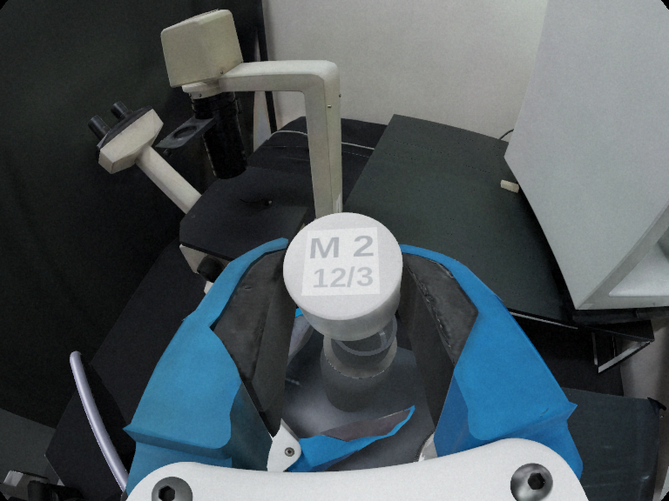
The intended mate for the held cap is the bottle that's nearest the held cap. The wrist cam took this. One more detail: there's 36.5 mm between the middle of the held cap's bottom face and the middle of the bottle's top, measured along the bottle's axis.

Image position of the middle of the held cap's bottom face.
[349, 291]
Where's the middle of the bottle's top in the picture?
[364, 324]
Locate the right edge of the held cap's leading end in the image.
[400, 294]
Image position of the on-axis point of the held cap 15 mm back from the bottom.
[345, 275]
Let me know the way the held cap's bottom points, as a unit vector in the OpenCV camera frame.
[0.15, 0.50, 0.86]
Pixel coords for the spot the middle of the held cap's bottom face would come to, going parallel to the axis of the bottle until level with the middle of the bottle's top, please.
[346, 327]
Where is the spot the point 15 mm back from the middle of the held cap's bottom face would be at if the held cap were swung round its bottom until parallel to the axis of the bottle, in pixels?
[350, 269]
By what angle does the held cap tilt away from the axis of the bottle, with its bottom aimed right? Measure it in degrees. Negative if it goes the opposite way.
+6
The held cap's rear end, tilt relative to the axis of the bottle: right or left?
left
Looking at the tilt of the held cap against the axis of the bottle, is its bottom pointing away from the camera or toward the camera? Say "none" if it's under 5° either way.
away
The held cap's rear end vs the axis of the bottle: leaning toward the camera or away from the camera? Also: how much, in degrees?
toward, 11°
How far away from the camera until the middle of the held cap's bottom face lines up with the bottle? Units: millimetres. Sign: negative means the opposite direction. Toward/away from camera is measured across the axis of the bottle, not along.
+3.3
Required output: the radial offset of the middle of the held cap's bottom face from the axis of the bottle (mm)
9.2 mm
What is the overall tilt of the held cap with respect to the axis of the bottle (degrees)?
13°
